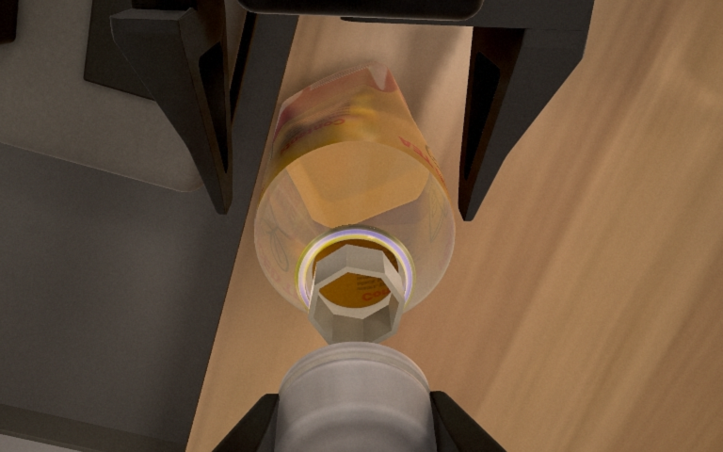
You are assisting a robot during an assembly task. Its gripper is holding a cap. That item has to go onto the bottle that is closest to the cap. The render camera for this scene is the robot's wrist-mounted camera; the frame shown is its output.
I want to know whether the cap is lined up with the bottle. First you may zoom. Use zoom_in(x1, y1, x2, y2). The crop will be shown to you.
zoom_in(230, 162, 520, 452)
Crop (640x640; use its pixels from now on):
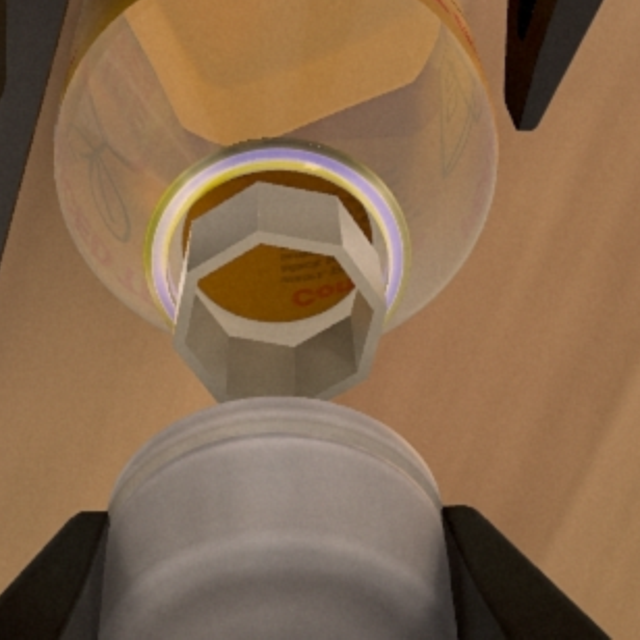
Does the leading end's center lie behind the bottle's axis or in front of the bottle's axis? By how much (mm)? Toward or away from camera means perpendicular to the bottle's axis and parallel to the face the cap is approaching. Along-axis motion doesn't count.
Behind, 2.3 mm
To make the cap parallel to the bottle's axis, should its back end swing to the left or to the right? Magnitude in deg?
Left, 1 degree
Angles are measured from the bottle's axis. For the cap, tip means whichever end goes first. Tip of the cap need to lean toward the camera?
No
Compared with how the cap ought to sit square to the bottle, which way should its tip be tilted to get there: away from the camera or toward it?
Away from the camera
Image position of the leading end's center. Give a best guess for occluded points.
(275, 527)
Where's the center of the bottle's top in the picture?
(279, 327)
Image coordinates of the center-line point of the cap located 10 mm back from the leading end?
(277, 618)
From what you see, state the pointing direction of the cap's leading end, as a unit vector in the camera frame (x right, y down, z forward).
[-0.03, -0.48, 0.88]
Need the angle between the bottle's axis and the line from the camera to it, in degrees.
31 degrees
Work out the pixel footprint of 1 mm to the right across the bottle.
9.1
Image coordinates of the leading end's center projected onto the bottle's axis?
(282, 506)
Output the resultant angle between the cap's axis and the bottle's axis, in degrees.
5 degrees
